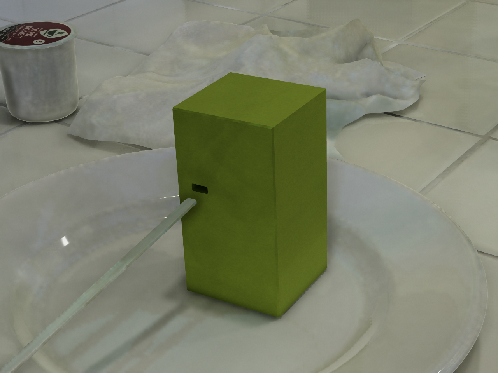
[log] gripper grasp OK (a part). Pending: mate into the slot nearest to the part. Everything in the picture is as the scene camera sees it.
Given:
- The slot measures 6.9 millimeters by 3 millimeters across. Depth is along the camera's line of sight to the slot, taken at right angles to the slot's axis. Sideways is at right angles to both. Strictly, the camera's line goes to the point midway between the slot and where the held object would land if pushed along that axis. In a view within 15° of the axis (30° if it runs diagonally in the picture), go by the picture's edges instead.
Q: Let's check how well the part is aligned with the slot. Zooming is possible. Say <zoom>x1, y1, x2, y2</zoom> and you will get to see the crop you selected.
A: <zoom>120, 150, 220, 250</zoom>
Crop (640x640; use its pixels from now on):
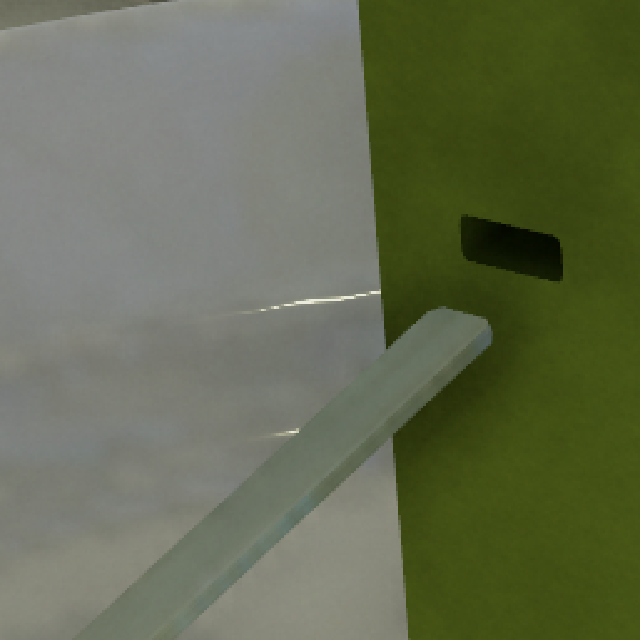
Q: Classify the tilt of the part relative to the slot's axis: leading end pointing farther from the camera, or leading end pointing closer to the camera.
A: closer
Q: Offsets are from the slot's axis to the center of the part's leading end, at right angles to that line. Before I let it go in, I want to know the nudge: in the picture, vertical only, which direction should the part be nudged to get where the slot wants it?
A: Up
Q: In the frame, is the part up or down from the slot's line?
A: It's down from the line in the frame.
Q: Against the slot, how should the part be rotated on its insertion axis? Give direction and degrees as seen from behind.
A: Clockwise 6°
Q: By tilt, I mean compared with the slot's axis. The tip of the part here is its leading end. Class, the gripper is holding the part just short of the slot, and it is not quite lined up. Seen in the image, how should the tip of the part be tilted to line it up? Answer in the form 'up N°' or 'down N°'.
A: down 5°
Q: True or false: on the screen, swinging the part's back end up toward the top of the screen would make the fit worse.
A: False
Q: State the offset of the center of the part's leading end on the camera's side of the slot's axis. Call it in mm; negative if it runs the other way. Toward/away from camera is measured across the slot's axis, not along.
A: -2.4
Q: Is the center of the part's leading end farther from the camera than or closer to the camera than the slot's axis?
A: farther
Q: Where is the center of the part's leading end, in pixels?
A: [466, 321]
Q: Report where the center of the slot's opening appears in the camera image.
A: [511, 248]
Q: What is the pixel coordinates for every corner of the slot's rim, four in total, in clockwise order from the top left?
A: [458, 213], [560, 237], [563, 284], [462, 259]
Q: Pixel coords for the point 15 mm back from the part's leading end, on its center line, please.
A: [293, 478]
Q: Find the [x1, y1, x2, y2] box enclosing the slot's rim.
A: [458, 213, 563, 284]
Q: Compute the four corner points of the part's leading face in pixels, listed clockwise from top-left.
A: [432, 304], [493, 320], [500, 338], [439, 321]
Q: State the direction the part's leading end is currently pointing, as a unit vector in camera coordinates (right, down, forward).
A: [0.61, -0.57, 0.55]
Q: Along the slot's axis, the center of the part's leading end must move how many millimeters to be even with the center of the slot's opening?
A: 4.0 mm
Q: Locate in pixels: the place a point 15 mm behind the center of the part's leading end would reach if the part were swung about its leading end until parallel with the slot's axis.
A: [315, 434]
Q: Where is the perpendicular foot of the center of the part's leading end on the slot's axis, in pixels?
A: [472, 277]
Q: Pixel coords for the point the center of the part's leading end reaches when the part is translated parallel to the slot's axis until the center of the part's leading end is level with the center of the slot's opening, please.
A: [505, 291]
